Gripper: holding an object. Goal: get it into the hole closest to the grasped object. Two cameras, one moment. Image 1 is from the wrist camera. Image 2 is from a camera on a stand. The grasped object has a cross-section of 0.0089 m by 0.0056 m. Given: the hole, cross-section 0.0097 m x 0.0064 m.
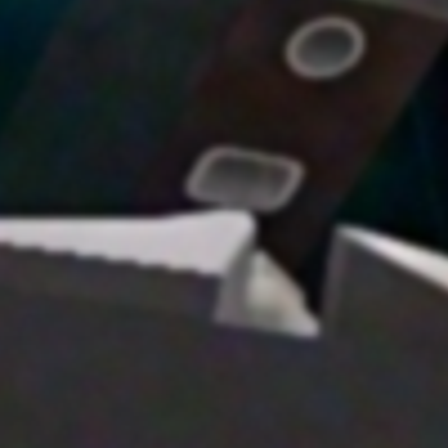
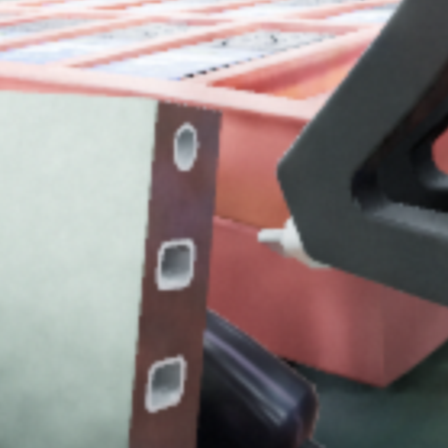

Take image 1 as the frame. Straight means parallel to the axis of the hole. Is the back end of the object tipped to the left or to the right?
left

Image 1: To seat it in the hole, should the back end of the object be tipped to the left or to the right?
right

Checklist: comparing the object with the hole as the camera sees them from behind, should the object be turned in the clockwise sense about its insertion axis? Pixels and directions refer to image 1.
No

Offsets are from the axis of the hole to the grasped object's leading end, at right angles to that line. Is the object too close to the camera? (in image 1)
Yes.

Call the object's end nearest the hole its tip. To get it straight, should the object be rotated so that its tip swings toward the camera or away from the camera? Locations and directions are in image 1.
Toward the camera

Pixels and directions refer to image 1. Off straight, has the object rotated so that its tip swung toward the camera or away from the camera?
Away from the camera

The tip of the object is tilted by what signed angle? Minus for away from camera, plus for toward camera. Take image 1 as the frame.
-18.1°
